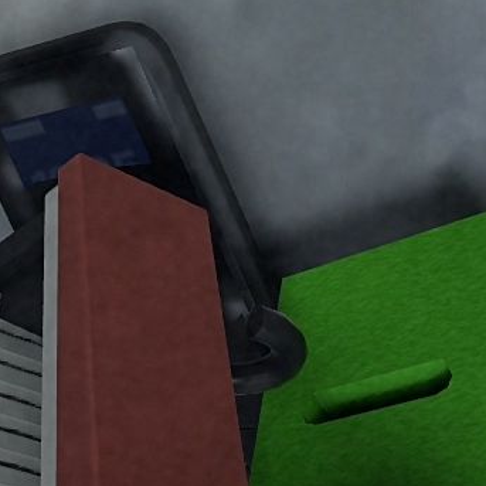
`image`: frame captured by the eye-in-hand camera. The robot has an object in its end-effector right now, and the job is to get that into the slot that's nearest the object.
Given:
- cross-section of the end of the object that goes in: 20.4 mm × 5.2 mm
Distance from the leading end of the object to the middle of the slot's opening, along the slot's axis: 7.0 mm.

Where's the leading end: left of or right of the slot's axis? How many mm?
left, 8.5 mm
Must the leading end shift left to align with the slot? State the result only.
no
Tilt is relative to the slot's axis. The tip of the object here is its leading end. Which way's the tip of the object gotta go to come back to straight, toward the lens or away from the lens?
Toward
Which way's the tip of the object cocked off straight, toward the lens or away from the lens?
Away
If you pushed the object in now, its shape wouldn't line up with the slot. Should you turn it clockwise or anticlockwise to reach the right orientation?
Turn it anticlockwise.
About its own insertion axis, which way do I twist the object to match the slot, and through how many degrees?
Counterclockwise, through 4 degrees.
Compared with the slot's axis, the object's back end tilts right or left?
left
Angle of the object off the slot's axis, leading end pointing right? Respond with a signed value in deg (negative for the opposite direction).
21
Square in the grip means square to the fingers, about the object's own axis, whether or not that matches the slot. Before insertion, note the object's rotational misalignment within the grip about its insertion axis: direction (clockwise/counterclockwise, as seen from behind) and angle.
Clockwise, 2°
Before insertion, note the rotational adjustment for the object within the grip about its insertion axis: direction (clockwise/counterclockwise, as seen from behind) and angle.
Counterclockwise, 2°
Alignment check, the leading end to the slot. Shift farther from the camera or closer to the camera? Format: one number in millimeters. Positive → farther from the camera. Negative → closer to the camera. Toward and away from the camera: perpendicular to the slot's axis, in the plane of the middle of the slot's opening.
-4.1
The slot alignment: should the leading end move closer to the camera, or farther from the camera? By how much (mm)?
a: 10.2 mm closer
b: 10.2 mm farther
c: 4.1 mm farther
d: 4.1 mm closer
d
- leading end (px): (284, 377)
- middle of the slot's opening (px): (374, 392)
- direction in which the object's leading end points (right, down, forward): [0.79, 0.45, 0.43]
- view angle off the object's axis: 50 degrees
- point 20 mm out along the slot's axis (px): (300, 285)
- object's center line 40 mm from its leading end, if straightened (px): (120, 152)
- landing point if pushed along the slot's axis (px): (310, 412)
